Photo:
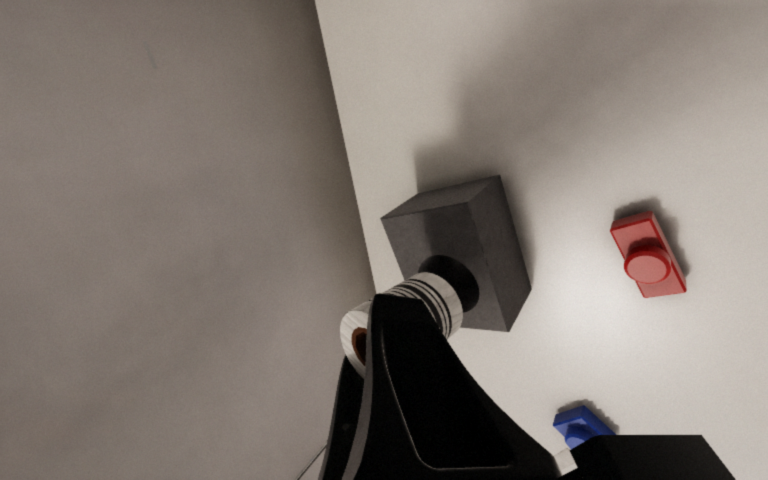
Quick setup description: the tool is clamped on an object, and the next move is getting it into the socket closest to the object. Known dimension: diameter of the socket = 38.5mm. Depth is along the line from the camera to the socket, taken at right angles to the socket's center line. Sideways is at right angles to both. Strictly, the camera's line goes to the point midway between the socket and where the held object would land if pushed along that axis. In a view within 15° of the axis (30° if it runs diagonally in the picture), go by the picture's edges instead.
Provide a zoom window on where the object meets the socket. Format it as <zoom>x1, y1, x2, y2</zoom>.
<zoom>390, 210, 550, 370</zoom>
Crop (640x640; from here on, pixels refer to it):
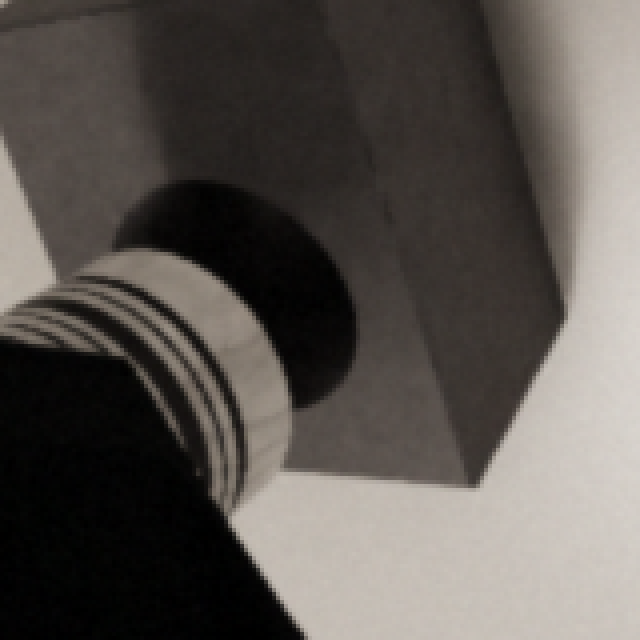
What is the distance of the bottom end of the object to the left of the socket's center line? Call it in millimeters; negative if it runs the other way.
-1.0
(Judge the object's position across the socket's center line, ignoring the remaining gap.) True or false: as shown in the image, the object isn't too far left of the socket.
True
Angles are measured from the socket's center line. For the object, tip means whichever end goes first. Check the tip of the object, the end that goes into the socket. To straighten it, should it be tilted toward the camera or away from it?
Toward the camera
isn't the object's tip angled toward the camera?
no
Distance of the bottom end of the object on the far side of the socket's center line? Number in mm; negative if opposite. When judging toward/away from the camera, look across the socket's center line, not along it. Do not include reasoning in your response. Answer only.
-9.7
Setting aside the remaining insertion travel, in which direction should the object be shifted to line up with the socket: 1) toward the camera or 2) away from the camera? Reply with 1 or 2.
2
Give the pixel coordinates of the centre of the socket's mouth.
[228, 299]
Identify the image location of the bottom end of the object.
[170, 378]
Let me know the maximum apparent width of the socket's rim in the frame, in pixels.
275 px
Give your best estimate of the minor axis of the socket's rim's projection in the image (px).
193 px
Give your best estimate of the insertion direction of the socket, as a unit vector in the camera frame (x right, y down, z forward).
[0.58, -0.43, 0.69]
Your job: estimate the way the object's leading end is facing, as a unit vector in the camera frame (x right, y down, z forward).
[0.67, -0.26, 0.70]
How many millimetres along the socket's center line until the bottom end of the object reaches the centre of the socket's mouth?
27.7 mm
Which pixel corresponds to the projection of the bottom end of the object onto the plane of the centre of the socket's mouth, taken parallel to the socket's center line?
[266, 265]
